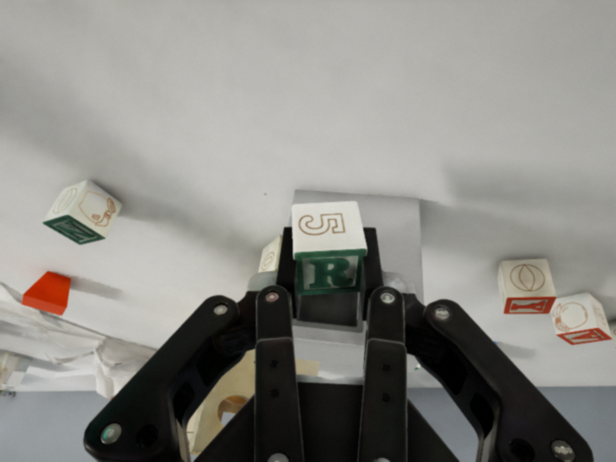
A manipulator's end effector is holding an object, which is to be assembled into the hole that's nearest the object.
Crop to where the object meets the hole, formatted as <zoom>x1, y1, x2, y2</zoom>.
<zoom>270, 210, 420, 360</zoom>
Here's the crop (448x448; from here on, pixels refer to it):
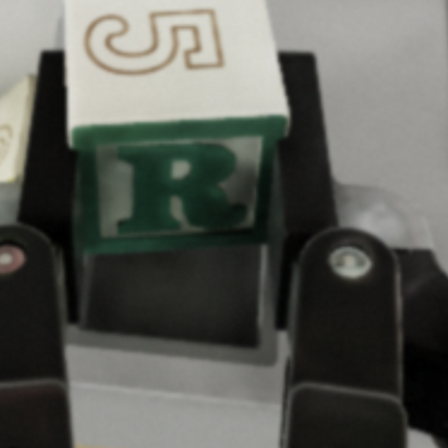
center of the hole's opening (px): (175,254)
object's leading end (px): (167,176)
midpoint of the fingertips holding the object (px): (175,98)
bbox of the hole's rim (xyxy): [75, 168, 269, 349]
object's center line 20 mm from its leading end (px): (168,91)
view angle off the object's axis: 39°
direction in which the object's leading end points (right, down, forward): [0.03, 0.71, 0.70]
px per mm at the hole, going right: 5.7
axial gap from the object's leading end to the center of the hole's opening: 20 mm
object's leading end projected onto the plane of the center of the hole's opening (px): (167,228)
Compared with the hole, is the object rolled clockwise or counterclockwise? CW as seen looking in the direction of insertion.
counterclockwise
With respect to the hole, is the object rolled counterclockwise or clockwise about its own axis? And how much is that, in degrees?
10° counterclockwise
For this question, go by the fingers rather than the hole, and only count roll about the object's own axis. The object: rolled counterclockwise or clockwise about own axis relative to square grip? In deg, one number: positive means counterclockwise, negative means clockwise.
5
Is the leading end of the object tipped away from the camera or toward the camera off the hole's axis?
toward
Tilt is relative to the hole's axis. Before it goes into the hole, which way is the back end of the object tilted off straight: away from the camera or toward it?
The back end is tilted 12° away from the camera.
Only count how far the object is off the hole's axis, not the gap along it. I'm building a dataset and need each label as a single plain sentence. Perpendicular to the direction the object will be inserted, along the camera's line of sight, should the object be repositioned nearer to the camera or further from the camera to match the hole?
It should be repositioned nearer to the camera.
